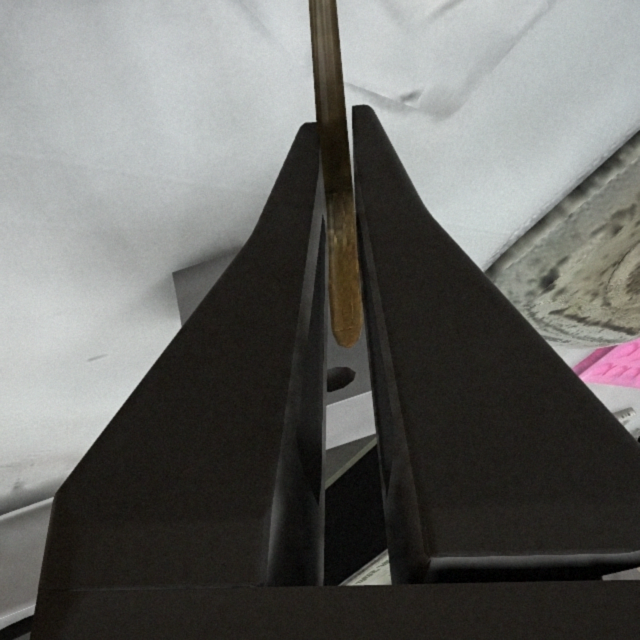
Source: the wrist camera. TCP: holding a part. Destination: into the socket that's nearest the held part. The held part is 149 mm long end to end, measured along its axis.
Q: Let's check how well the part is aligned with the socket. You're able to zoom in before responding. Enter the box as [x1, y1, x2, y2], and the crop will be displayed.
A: [250, 260, 420, 430]
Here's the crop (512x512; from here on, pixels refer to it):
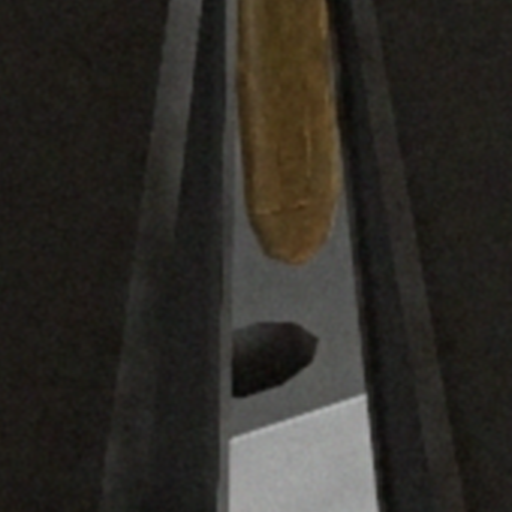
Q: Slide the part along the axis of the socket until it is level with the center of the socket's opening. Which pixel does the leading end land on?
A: (328, 368)
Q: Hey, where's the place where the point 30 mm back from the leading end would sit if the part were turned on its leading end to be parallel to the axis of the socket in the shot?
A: (242, 56)
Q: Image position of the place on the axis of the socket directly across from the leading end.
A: (213, 247)
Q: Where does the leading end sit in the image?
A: (297, 256)
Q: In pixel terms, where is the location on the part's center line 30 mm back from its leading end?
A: (281, 49)
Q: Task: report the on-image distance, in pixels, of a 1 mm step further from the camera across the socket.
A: 9.2
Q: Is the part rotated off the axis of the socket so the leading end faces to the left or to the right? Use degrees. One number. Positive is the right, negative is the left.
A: -5
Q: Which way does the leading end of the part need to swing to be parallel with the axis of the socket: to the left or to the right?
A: right
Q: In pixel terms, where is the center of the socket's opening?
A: (252, 359)
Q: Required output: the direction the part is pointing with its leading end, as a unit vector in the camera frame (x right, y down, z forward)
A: [0.08, 0.53, 0.84]
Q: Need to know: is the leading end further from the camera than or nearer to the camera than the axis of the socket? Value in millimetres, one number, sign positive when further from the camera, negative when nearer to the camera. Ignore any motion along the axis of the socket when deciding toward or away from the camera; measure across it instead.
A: -3.4
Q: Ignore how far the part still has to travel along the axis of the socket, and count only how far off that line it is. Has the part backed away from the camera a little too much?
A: No
